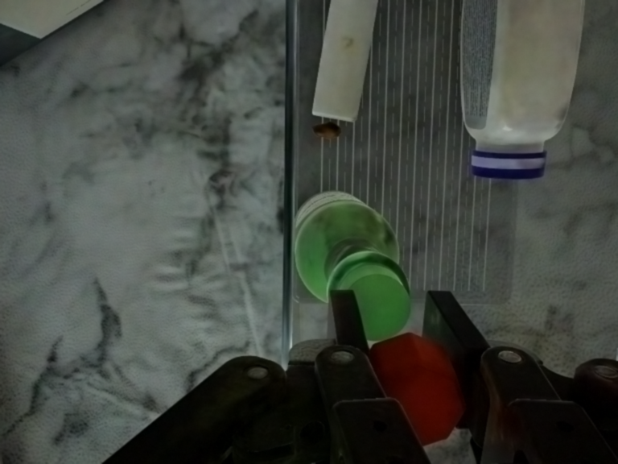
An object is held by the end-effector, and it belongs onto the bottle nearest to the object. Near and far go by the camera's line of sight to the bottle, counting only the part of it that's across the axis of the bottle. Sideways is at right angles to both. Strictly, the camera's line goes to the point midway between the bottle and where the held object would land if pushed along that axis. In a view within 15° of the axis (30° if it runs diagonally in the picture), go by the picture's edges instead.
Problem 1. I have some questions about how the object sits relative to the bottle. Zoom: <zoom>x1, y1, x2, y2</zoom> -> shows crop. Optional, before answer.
<zoom>270, 214, 520, 464</zoom>
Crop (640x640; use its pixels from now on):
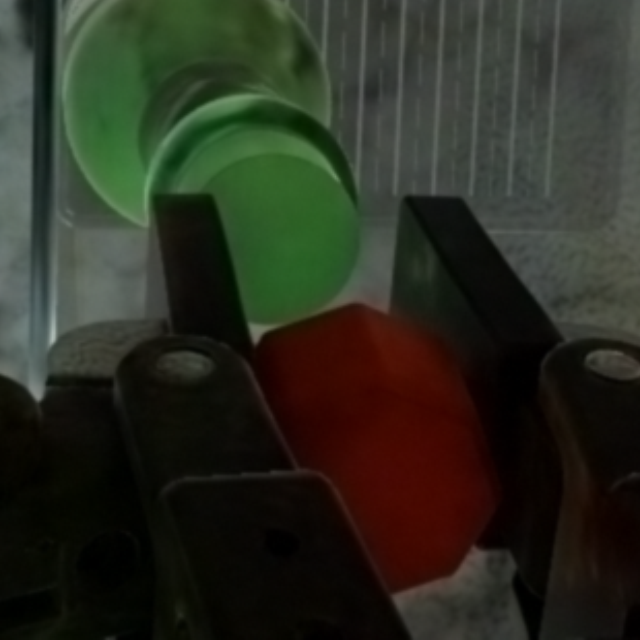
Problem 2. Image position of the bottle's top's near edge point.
x=231, y=163
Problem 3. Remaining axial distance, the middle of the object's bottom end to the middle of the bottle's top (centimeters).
3.70 cm
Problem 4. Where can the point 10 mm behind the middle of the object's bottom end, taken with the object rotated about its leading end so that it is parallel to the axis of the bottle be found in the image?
x=368, y=458
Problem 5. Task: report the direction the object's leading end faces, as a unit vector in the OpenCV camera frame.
[-0.03, -0.33, 0.94]
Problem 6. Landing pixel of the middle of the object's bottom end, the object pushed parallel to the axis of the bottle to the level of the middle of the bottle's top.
x=284, y=295
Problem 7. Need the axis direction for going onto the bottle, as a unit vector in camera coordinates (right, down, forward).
[-0.04, -0.15, 0.99]
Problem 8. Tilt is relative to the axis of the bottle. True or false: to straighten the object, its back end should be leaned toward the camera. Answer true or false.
true
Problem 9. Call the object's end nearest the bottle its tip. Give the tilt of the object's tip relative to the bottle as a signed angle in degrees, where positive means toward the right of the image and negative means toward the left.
+5°
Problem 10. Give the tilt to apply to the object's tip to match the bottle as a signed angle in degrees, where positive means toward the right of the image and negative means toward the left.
-5°
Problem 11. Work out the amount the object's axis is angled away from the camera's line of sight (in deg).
35°
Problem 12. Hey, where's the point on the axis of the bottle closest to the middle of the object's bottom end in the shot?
x=331, y=347
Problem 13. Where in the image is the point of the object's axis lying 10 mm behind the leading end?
x=367, y=476
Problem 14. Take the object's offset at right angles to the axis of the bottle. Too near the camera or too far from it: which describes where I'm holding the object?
Too far from it.
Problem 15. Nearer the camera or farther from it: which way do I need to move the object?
Nearer the camera.
